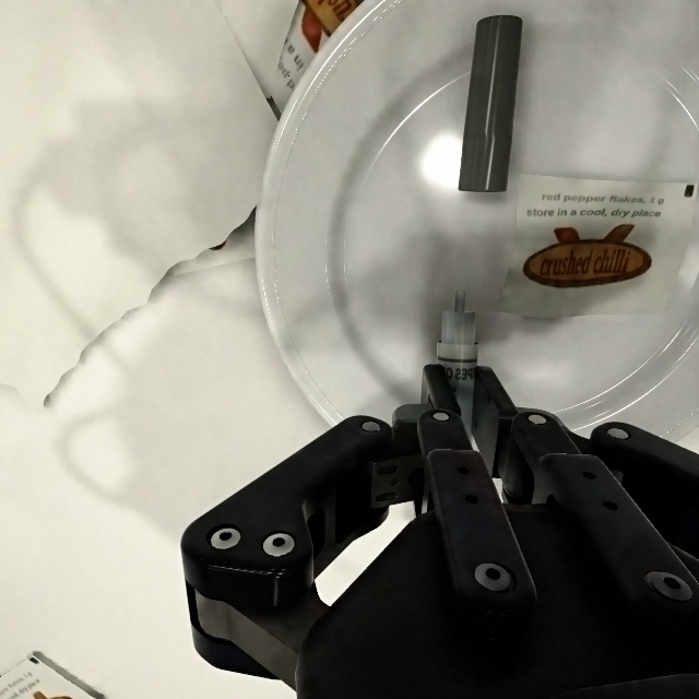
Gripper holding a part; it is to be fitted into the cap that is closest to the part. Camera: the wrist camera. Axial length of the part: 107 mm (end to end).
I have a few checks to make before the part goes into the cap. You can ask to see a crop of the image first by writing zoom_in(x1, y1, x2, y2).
zoom_in(310, 100, 620, 410)
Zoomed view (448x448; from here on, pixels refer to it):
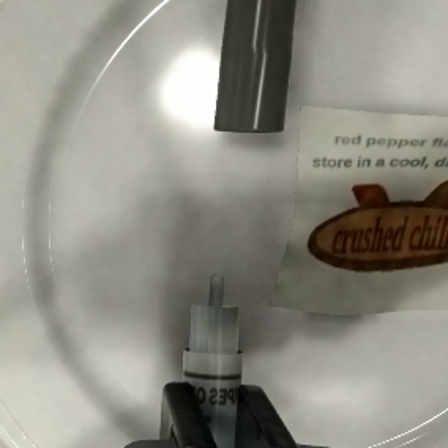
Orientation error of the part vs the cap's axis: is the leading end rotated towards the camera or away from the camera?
away
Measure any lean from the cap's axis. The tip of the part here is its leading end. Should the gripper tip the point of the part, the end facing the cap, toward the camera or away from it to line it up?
Toward the camera
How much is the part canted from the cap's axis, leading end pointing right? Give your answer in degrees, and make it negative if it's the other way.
-2
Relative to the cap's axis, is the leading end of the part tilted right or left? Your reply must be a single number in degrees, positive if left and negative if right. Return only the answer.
2
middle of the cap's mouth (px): [248, 131]
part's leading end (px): [217, 272]
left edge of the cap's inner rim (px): [219, 130]
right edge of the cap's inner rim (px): [276, 132]
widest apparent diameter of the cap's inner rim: 56 px
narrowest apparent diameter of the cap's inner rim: 2 px
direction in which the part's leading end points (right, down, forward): [0.02, -0.99, -0.13]
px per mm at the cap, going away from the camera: 0.2
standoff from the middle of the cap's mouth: 32.1 mm
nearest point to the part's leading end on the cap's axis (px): [233, 275]
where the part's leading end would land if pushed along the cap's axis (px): [230, 130]
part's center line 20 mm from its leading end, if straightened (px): [209, 352]
